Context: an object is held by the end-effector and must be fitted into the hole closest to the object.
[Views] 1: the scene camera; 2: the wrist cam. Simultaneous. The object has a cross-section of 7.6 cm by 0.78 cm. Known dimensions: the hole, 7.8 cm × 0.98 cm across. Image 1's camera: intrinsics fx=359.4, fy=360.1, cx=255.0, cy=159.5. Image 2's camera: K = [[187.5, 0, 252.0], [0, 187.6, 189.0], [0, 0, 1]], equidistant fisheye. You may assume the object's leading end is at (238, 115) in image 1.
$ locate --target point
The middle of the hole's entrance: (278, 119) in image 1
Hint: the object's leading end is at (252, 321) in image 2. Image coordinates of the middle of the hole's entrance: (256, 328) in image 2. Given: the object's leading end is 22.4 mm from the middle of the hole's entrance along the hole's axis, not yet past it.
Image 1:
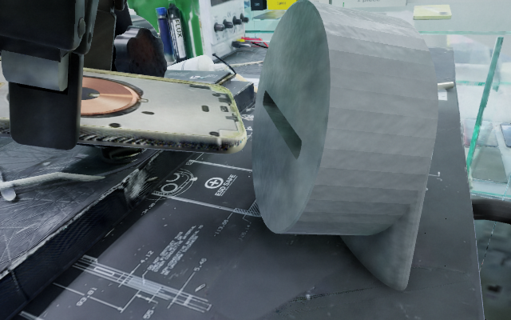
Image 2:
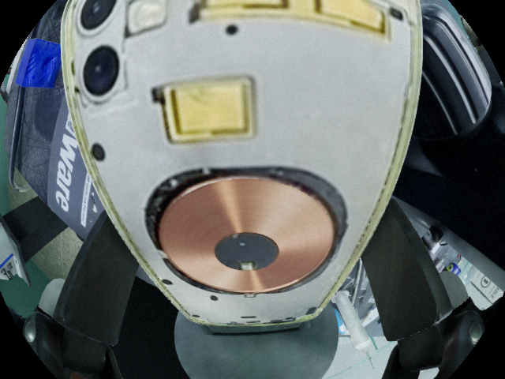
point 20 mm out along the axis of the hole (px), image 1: (242, 115)
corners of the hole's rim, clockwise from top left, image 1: (265, 89), (302, 142), (297, 162), (262, 104)
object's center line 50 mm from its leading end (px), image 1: (137, 104)
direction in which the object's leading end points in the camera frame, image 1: [0.97, 0.07, 0.25]
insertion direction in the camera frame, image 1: [0.97, 0.07, 0.25]
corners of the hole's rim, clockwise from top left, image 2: (201, 322), (309, 315), (311, 327), (200, 334)
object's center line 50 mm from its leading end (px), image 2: (249, 286)
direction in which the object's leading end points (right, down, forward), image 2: [0.03, 0.83, 0.56]
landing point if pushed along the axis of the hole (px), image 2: (253, 329)
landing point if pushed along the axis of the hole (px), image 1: (279, 119)
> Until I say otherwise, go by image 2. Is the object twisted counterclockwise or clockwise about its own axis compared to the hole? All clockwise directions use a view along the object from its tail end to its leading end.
clockwise
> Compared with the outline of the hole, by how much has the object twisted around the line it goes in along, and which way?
Clockwise, 2°.
